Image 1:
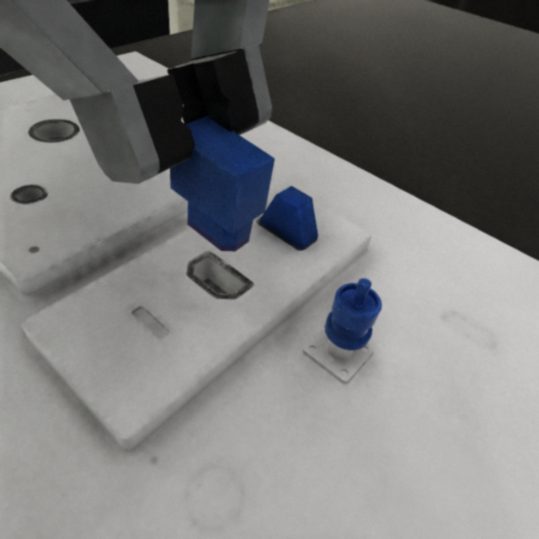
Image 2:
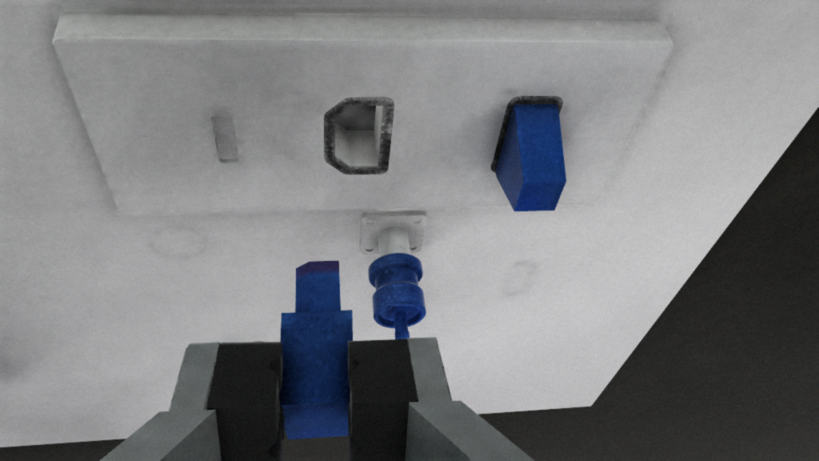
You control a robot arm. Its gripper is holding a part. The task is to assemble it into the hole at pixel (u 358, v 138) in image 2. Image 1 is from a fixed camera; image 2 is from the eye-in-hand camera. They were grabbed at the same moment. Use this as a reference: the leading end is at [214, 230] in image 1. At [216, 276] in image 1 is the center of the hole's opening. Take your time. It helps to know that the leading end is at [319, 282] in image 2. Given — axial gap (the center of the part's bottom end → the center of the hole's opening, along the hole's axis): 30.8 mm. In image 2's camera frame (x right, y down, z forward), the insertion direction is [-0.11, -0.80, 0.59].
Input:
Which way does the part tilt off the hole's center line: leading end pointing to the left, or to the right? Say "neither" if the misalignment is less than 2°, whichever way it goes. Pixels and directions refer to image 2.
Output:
neither
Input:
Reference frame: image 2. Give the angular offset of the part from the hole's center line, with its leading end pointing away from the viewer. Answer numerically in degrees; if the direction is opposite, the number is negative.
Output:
-5
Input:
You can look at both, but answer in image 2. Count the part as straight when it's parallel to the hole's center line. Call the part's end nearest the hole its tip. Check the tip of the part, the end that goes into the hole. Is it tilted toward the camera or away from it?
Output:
Toward the camera
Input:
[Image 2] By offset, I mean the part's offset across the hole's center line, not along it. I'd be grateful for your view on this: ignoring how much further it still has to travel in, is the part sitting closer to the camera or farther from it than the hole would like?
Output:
farther
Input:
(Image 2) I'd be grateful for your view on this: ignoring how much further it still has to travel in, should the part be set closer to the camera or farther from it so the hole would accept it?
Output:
closer
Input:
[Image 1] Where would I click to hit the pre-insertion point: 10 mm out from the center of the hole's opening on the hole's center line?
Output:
[217, 255]
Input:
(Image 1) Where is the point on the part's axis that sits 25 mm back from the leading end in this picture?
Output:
[222, 152]
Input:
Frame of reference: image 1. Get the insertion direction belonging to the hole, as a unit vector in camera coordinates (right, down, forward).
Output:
[-0.11, 0.70, 0.71]
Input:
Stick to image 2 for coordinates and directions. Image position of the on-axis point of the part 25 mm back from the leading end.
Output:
[321, 408]
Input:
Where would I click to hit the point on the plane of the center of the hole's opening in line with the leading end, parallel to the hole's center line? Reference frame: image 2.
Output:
[314, 164]
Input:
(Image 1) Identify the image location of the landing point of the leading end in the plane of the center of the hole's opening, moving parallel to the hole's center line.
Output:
[213, 304]
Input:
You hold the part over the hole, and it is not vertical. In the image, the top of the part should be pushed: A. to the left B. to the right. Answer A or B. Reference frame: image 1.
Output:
A
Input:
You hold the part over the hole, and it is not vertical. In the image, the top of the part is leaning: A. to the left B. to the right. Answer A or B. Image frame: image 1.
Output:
B
